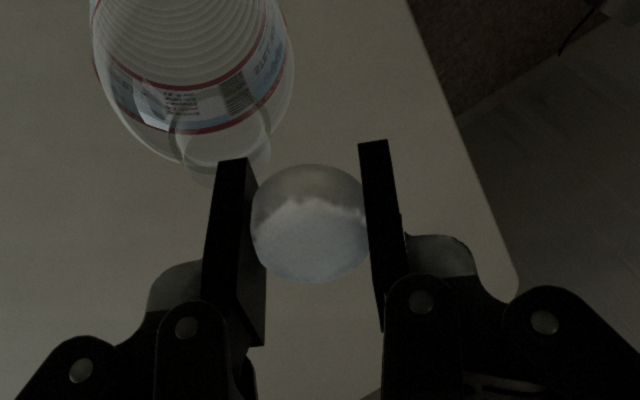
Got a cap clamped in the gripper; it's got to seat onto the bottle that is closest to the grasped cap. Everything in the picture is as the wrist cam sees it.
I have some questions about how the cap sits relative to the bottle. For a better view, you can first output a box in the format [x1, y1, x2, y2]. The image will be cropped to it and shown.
[150, 60, 440, 350]
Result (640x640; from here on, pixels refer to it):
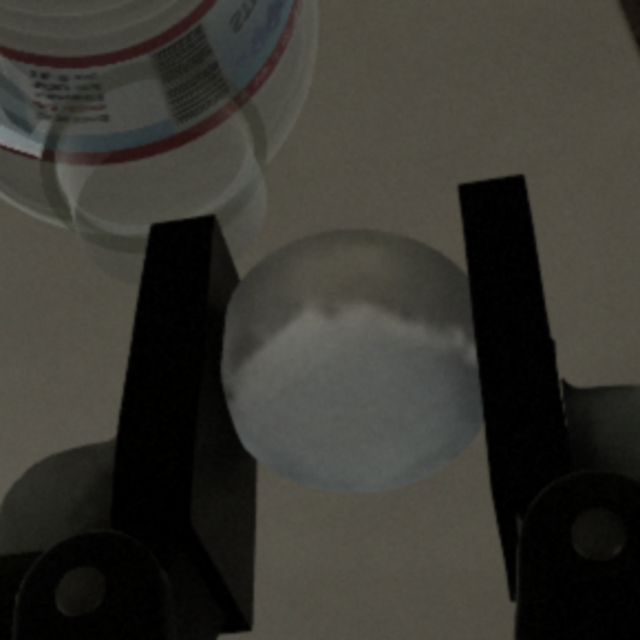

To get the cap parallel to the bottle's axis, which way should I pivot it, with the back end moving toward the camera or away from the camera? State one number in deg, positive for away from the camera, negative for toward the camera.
9

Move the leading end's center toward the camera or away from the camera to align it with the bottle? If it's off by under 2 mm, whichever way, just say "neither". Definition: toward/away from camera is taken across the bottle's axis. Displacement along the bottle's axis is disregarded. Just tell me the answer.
Toward

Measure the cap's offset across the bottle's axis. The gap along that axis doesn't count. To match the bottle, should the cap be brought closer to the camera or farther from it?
Closer

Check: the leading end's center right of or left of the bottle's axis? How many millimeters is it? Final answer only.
14.1 mm right

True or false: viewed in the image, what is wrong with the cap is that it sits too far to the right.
True

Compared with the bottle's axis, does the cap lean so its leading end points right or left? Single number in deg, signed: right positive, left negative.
16

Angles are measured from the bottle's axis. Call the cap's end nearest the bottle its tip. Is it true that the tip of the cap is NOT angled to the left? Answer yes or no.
yes
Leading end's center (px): (355, 333)
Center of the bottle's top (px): (173, 213)
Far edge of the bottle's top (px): (203, 280)
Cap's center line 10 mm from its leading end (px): (356, 396)
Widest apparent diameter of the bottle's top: 196 px
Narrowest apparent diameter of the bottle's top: 153 px
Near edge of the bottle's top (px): (139, 138)
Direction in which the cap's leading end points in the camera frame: [-0.02, -0.62, 0.78]
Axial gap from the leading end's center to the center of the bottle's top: 21.2 mm
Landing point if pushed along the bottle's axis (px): (303, 217)
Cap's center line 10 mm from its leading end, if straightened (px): (385, 398)
